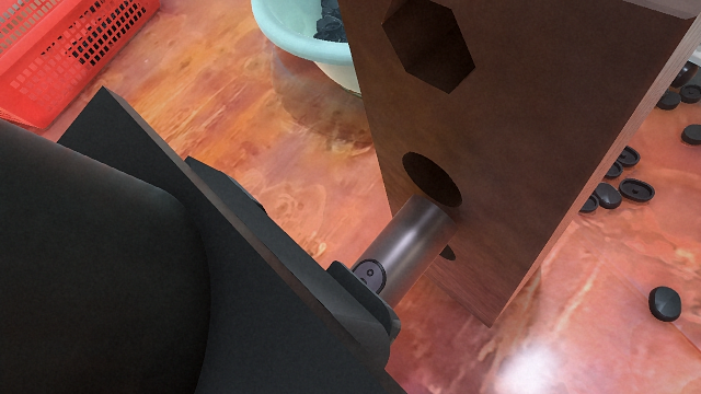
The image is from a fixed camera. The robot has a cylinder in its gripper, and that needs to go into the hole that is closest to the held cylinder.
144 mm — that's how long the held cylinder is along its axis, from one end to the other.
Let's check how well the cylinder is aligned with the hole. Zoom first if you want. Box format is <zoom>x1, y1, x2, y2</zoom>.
<zoom>290, 90, 530, 330</zoom>
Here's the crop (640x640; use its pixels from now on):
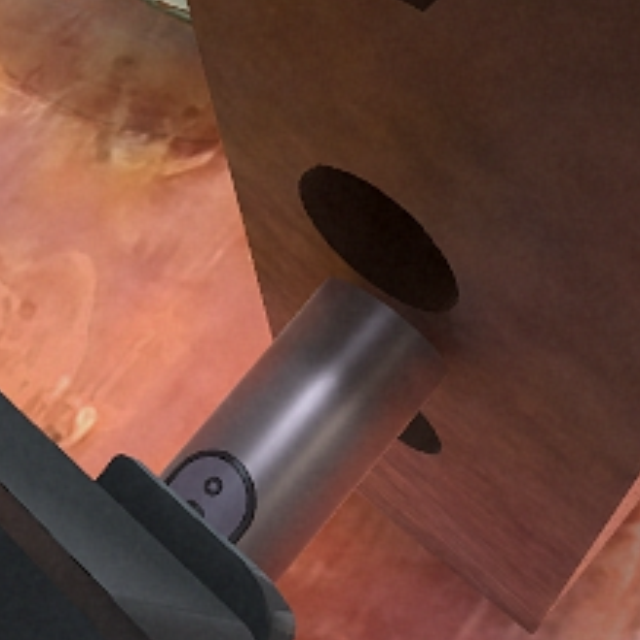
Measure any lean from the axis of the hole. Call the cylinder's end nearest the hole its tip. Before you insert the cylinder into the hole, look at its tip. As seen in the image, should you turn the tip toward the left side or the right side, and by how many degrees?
The right side, 2.3 degrees
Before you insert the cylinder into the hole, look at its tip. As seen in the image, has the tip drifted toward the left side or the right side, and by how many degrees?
The left side, 2.3 degrees
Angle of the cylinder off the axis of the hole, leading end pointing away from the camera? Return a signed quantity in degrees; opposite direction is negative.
-6.3
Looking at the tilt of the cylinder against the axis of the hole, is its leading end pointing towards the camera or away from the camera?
towards
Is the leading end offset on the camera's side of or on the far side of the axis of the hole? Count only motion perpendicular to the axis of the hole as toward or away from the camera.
far side
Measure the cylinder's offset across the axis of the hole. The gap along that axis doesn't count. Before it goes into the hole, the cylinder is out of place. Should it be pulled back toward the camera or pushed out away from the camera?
Pulled back
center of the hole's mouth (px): (375, 240)
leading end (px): (385, 327)
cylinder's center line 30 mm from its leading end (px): (255, 482)
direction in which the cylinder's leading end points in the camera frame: [0.65, -0.75, 0.12]
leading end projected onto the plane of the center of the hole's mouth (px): (403, 308)
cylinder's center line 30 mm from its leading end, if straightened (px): (251, 476)
